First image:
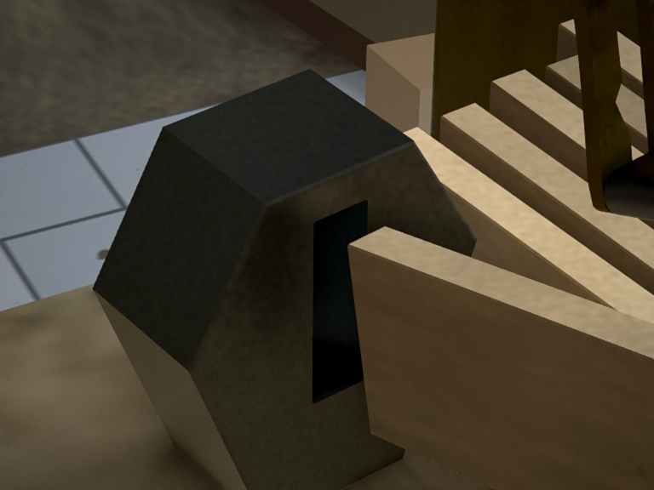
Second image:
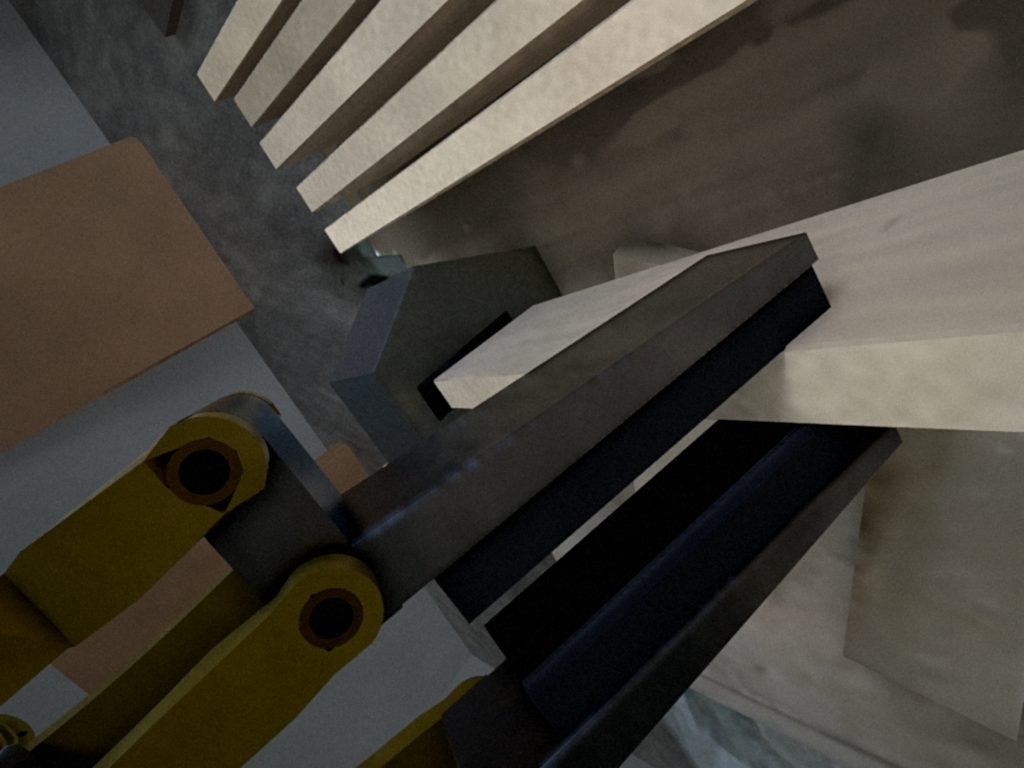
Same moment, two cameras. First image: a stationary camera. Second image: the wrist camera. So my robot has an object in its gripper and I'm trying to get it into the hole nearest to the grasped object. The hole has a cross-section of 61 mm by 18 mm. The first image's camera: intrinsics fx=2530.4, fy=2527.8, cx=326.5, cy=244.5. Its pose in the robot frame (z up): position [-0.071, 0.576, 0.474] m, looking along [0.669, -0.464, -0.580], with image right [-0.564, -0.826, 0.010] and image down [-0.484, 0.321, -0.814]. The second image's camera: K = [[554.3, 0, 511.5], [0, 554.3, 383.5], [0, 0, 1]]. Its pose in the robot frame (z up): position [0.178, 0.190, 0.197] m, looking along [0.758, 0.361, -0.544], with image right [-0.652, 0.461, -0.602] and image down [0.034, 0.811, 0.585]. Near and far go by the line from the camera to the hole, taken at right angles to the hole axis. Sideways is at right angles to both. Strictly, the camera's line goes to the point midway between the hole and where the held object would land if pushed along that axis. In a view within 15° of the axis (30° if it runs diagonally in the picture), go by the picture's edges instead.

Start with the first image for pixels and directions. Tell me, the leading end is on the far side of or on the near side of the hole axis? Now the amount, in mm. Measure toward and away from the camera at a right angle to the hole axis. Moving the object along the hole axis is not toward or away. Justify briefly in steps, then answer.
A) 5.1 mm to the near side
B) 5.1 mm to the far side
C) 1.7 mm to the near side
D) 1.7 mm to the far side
The first image: leading end at [377, 331], hole at [339, 303]
The second image: leading end at [494, 354], hole at [475, 362]
Let g be the gap along the axis, d the offset away from the first image's camera, and s the offset downward in the first image
s ≈ -0.5 mm
In the first image it looks 12.3 mm out along the axis: 0.78 g + 0.63 d = 12.3
In the second image it looks -1.8 mm across the axis (down is positive): -0.91 d + 0.42 s = -1.8
Solving: g = 14.4 mm, d = 1.7 mm
=> D
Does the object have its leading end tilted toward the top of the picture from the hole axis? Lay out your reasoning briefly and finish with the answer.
Leading end at [377, 331]
50 mm back along its center line: [512, 385]
If it were straight, that would be at [500, 427]
The difference has a component of 39.4 px toward the top of the picture
At about 3.97 px/mm, that's 39.4 / 3.97 = 9.9 mm
Its rear end leans asin(9.9 / 50) = 11° that way, so its leading end points toward the bottom of the picture
=> no
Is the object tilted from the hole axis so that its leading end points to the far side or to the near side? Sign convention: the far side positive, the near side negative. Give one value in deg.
+6
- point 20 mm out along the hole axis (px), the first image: [386, 340]
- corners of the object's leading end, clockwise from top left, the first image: [345, 244], [385, 224], [407, 413], [369, 434]
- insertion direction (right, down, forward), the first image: [-0.61, -0.46, 0.64]
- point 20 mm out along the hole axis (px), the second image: [502, 357]
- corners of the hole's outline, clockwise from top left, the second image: [415, 387], [506, 310], [525, 342], [439, 421]
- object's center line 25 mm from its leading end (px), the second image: [521, 350]
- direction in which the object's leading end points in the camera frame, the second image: [-0.44, 0.02, 0.90]
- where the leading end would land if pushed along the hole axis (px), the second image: [474, 358]
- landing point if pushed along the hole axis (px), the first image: [343, 305]
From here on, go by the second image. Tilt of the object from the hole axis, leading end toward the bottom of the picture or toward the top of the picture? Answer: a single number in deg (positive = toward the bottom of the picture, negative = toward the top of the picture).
-1
